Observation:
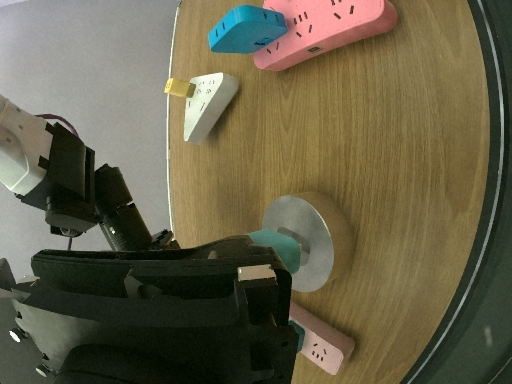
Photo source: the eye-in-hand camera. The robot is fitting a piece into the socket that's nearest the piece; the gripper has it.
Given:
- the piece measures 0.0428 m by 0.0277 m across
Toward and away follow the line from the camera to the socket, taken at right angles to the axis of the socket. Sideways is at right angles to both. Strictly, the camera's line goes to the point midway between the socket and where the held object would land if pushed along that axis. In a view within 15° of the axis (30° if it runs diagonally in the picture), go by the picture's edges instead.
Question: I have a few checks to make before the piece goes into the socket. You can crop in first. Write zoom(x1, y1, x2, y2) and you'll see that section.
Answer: zoom(240, 160, 390, 310)
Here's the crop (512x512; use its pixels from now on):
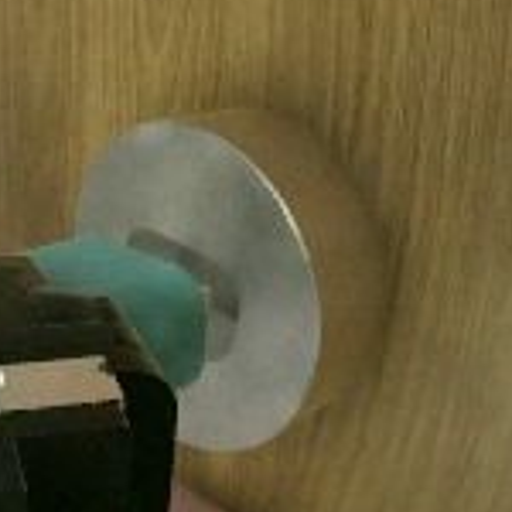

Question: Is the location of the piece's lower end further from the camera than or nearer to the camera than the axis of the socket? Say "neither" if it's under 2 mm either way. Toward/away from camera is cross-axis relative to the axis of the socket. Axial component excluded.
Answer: nearer

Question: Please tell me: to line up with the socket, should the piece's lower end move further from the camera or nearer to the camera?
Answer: further

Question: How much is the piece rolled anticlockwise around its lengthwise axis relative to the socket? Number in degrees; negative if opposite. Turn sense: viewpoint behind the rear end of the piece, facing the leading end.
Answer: 6

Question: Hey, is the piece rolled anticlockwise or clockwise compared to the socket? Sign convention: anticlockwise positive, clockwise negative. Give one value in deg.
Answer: 6

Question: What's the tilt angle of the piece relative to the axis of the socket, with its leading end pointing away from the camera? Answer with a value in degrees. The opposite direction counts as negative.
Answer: -1

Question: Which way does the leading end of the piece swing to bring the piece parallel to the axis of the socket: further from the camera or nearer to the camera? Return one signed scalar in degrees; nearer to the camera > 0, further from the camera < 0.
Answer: -1

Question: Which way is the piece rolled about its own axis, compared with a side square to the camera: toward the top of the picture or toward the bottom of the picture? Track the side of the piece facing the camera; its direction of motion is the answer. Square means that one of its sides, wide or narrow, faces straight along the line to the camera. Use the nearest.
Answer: down
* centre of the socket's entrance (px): (176, 293)
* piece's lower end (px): (189, 288)
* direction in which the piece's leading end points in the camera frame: [0.82, -0.11, 0.56]
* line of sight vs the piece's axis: 49°
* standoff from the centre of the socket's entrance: 14.6 mm
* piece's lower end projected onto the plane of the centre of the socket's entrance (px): (230, 273)
